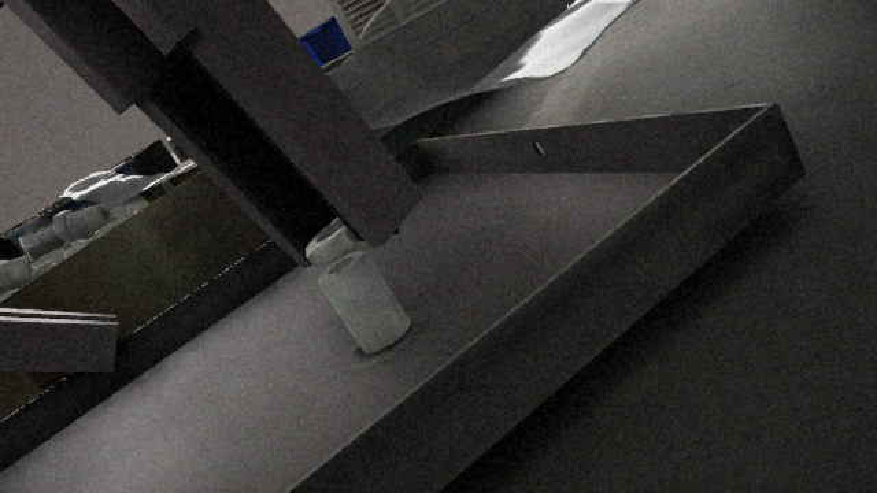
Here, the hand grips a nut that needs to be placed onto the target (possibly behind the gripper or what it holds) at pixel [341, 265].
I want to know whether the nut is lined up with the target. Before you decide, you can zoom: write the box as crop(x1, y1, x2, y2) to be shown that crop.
crop(290, 170, 430, 310)
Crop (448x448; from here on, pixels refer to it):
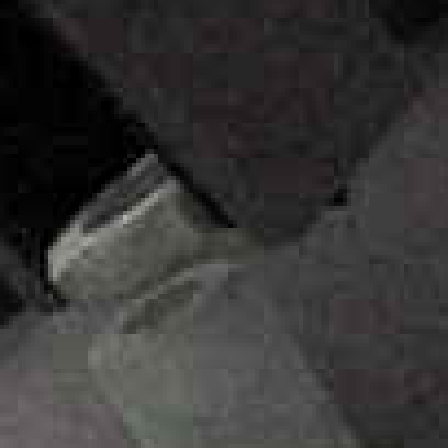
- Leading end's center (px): [193, 218]
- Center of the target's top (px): [161, 306]
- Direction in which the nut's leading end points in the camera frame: [0.60, 0.76, 0.26]
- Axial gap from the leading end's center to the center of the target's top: 3 mm
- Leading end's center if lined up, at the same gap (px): [134, 263]
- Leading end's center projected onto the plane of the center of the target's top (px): [220, 260]
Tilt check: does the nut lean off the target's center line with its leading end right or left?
Right
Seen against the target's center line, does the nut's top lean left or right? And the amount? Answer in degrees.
Left, 7°
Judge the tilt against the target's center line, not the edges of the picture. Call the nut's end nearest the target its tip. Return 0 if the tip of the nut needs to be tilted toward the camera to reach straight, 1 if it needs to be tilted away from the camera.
1
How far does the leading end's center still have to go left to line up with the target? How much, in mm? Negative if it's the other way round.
+4
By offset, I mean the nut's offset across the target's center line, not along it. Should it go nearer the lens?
Yes
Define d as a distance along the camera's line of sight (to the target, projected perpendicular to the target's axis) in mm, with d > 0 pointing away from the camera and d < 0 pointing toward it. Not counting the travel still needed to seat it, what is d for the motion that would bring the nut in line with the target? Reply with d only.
-2
